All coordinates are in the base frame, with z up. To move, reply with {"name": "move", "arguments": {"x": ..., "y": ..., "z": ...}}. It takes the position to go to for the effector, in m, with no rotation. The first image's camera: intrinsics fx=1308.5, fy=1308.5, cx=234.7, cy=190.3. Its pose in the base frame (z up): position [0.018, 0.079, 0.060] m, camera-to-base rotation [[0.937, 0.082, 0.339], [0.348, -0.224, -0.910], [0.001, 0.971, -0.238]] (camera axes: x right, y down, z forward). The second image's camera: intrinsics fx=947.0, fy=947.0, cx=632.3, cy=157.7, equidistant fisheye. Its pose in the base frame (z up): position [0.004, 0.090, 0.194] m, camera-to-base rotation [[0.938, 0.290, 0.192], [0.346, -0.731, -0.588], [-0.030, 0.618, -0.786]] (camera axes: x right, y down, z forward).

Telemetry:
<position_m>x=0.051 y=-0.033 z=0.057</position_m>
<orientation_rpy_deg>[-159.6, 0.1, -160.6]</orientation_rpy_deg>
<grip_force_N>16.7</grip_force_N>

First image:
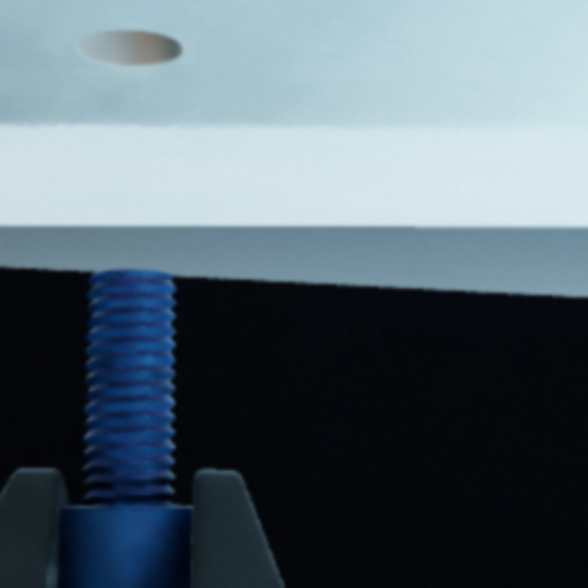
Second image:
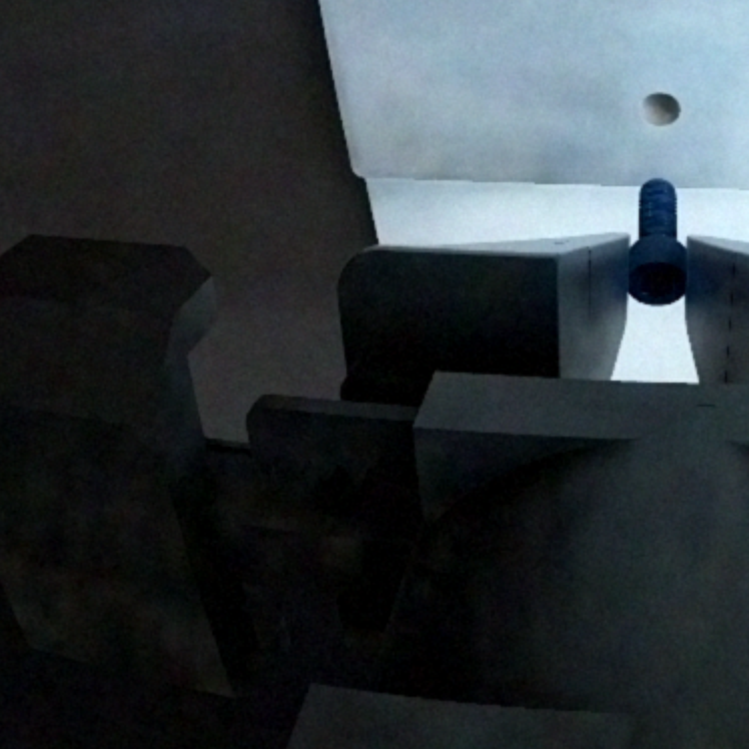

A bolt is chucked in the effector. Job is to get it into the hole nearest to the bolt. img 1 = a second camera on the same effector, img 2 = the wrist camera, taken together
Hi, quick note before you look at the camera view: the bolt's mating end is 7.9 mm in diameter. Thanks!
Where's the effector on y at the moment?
-0.033

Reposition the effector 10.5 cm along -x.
{"name": "move", "arguments": {"x": -0.054, "y": -0.033, "z": 0.057}}

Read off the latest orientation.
[-159.6, 0.1, -160.6]
